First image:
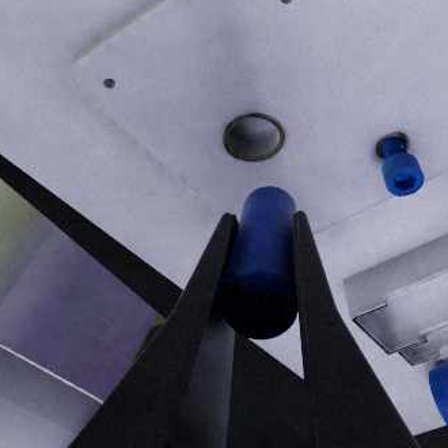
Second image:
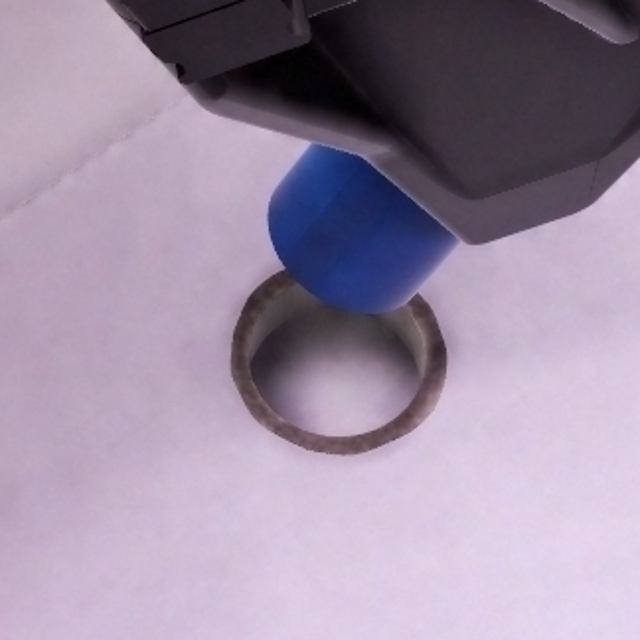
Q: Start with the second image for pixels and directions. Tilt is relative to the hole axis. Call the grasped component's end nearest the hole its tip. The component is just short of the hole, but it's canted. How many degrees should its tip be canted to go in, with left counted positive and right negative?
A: -22°

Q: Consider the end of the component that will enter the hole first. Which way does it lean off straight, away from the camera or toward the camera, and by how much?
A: Toward the camera, 10°

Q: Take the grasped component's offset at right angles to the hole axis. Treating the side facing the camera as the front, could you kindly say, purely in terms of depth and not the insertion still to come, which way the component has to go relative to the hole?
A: Toward the back
